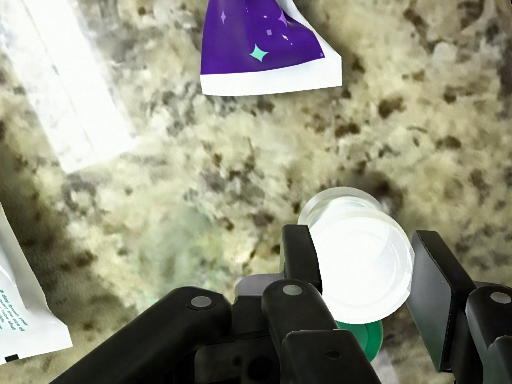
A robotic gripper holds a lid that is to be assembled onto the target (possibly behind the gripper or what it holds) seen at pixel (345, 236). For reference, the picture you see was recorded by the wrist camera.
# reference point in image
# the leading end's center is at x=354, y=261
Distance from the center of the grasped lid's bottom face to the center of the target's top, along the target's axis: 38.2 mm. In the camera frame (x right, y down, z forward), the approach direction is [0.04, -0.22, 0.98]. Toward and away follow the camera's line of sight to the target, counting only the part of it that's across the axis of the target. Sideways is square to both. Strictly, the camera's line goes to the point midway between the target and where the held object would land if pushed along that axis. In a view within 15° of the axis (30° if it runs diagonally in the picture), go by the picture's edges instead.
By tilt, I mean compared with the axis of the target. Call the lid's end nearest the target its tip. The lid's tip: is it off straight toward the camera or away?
Toward, by 4°.

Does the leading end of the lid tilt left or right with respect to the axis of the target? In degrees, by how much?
0°

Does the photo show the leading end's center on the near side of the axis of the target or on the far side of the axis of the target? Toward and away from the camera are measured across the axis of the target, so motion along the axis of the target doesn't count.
near side

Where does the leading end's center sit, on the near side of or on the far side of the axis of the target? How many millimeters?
near side, 4.4 mm

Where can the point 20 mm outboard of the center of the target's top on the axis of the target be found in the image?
x=352, y=254

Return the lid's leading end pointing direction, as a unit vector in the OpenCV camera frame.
[0.01, -0.28, 0.96]

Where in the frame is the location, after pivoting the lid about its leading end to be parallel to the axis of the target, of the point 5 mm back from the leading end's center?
x=357, y=267

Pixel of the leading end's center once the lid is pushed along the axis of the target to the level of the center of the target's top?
x=341, y=224
